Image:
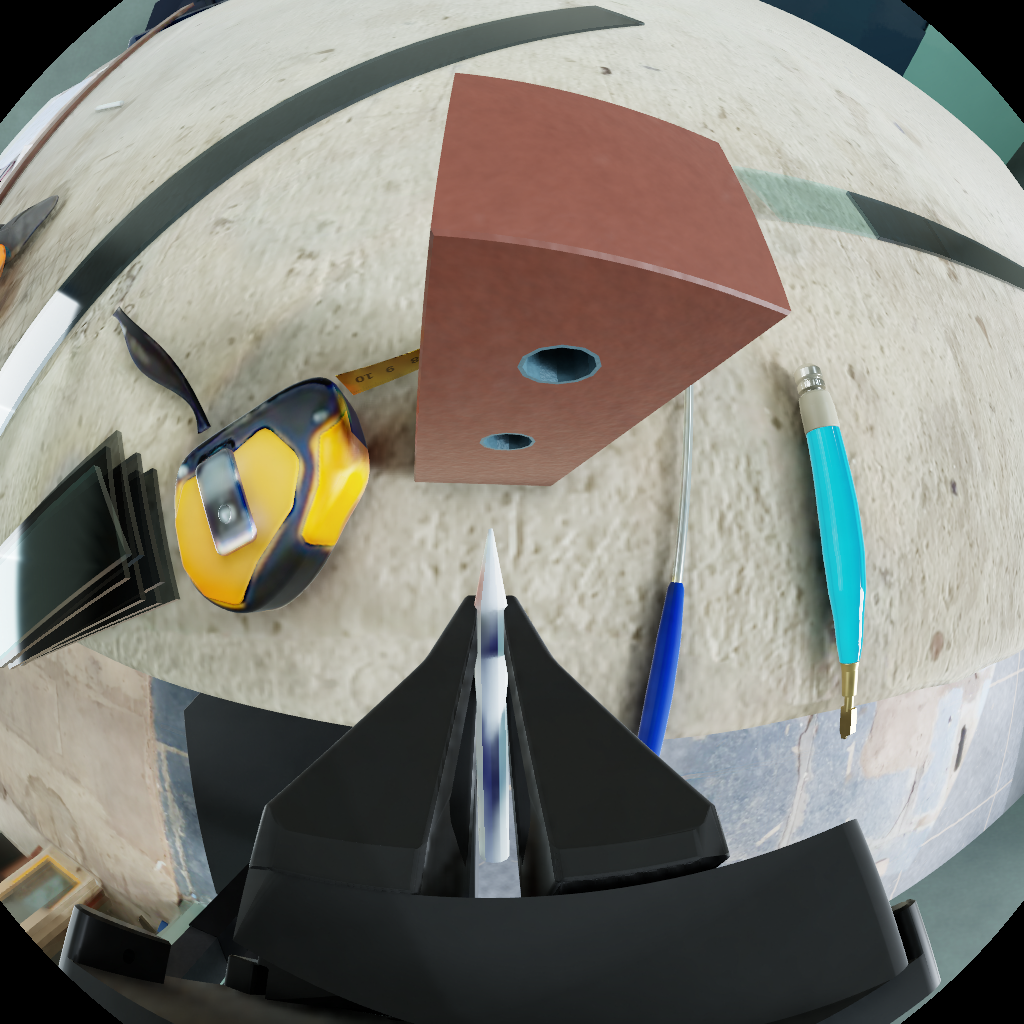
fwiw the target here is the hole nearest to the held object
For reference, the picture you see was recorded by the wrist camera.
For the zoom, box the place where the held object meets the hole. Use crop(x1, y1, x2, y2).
crop(350, 410, 650, 710)
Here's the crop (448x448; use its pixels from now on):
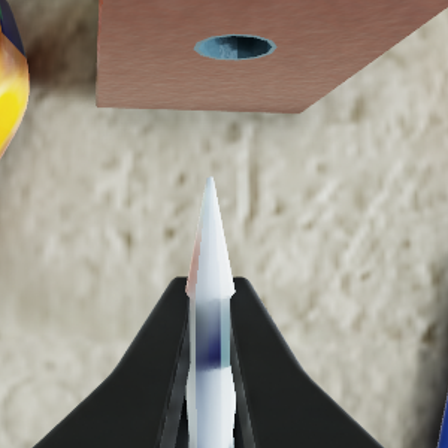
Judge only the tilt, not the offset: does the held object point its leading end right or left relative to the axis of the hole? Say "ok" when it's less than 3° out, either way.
ok
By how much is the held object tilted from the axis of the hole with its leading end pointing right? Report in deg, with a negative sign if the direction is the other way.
0.6
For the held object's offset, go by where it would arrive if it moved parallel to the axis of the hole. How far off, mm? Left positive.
4.4 mm
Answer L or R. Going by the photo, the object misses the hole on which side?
L
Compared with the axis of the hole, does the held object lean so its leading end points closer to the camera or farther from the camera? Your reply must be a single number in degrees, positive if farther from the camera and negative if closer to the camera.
0.0
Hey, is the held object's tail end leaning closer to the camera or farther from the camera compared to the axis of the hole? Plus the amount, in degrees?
0.0°
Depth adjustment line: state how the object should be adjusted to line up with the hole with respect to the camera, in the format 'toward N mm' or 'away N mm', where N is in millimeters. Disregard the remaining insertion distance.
away 7.4 mm
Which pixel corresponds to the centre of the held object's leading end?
(209, 177)
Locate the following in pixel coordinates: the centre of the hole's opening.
(235, 48)
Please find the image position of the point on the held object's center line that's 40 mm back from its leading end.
(211, 432)
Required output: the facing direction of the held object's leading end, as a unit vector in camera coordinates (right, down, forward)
[-0.01, -0.99, 0.16]
